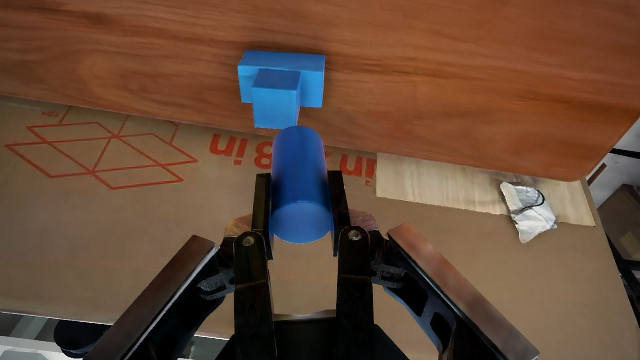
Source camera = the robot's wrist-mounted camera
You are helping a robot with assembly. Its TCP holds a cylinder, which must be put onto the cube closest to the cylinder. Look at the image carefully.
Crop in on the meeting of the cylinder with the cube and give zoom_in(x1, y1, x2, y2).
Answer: zoom_in(170, 60, 400, 290)
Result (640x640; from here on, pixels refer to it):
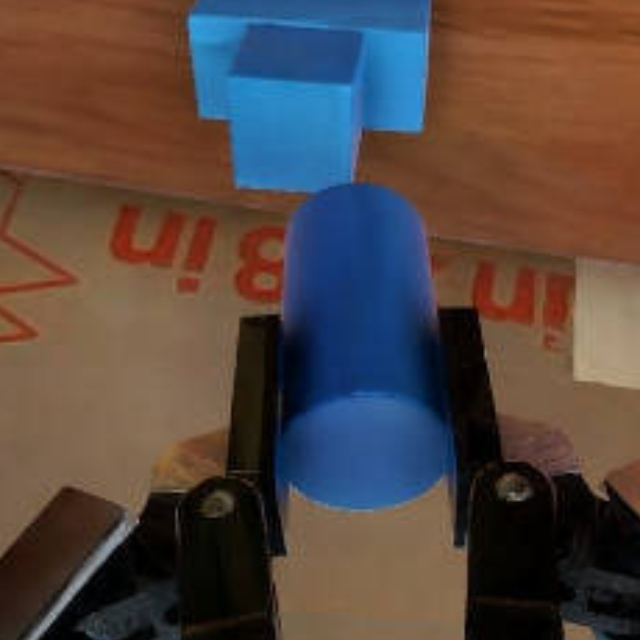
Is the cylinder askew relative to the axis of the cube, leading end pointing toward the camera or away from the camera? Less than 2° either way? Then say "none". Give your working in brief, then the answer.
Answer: Leading end at [356, 240]
50 mm back along its center line: [362, 408]
If it were straight, that would be at [326, 412]
The difference has a component of 9.3 px toward the camera
At about 3.94 px/mm, that's 9.3 / 3.94 = 2.4 mm
Its rear end leans asin(2.4 / 50) = 3° that way, so its leading end points away from the camera
Answer: Away
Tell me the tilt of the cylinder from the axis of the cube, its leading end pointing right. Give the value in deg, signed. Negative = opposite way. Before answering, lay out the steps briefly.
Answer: Leading end at [356, 240]
50 mm back along its center line: [362, 408]
If it were straight, that would be at [326, 412]
The difference has a component of 34.7 px right
At about 5.72 px/mm, that's 34.7 / 5.72 = 6.1 mm
Its rear end leans asin(6.1 / 50) = 7° that way, so its leading end points left
Answer: -7
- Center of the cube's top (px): [290, 139]
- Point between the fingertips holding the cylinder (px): [361, 347]
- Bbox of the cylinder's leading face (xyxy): [285, 180, 426, 294]
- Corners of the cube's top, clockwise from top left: [224, 75], [352, 86], [351, 198], [233, 188]
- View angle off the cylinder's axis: 36°
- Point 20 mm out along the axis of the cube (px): [276, 187]
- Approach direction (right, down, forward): [0.06, -0.67, 0.74]
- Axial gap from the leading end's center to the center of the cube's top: 33.7 mm
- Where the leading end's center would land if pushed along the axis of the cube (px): [370, 155]
